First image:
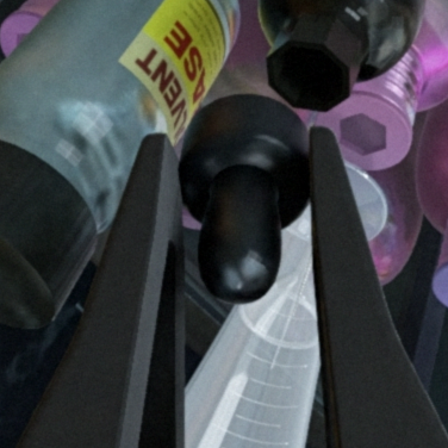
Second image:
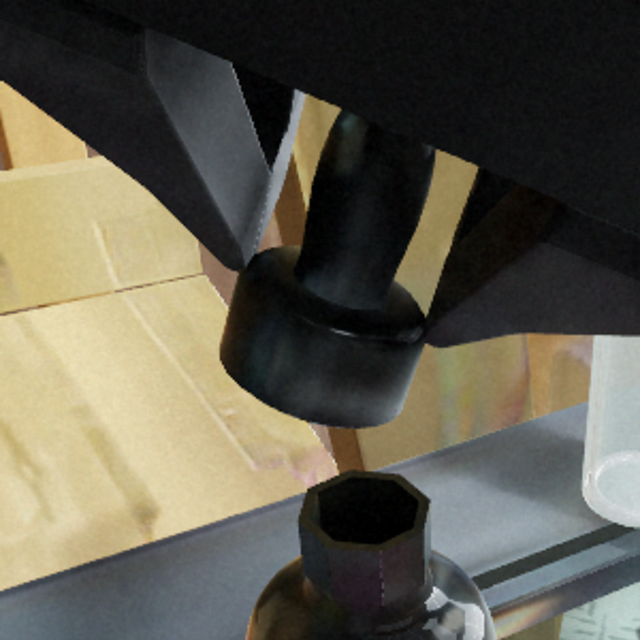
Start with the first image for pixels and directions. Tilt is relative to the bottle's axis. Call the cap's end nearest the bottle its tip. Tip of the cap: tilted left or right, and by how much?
Left by 12°
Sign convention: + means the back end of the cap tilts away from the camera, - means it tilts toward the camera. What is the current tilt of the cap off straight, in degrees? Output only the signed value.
-15
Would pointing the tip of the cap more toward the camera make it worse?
No
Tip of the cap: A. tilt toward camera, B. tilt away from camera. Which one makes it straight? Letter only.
A
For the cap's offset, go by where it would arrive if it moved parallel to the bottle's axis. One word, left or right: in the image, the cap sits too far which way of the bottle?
left
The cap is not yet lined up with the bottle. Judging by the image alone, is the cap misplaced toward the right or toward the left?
Toward the left
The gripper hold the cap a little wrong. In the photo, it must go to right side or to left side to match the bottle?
Right side
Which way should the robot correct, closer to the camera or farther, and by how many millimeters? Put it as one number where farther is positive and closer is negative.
-3 mm
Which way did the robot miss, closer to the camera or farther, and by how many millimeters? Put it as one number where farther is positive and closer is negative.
+3 mm
